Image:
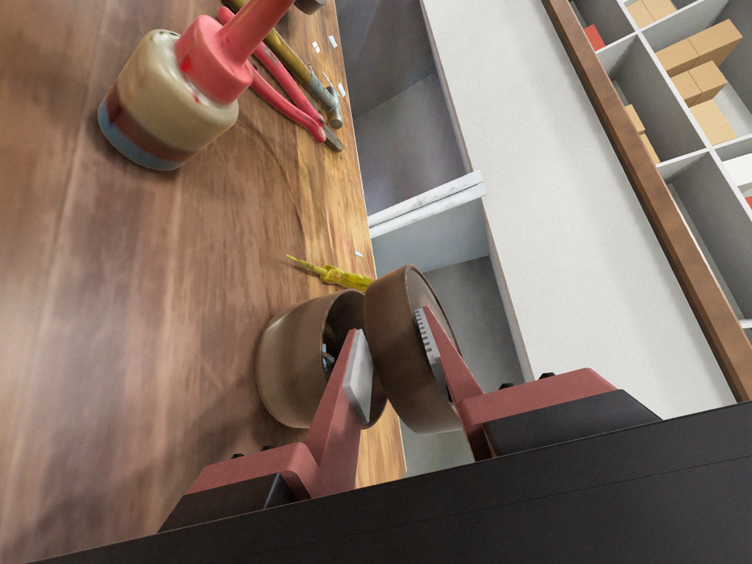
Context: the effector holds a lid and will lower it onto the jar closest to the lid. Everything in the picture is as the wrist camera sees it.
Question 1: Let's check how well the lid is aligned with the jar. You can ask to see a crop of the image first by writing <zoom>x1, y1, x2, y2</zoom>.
<zoom>260, 210, 560, 510</zoom>
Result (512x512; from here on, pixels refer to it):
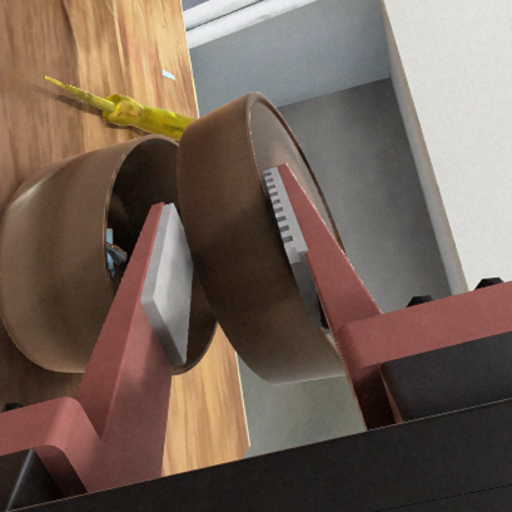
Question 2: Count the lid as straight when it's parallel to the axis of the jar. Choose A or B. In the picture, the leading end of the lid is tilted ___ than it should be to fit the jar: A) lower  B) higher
A
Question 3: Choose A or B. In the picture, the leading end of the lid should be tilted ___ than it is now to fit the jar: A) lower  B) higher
B
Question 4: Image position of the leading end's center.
[246, 236]
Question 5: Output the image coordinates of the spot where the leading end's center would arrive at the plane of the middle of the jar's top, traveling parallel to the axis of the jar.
[170, 246]
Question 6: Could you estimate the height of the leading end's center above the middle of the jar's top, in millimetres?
34
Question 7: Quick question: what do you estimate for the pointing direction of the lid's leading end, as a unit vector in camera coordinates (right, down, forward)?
[-0.85, 0.40, 0.35]
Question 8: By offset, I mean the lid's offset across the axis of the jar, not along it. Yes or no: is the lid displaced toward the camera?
Yes
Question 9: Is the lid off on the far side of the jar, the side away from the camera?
No
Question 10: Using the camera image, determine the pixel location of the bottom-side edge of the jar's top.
[192, 370]
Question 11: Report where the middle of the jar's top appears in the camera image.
[177, 243]
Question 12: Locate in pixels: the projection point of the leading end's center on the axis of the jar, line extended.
[251, 233]
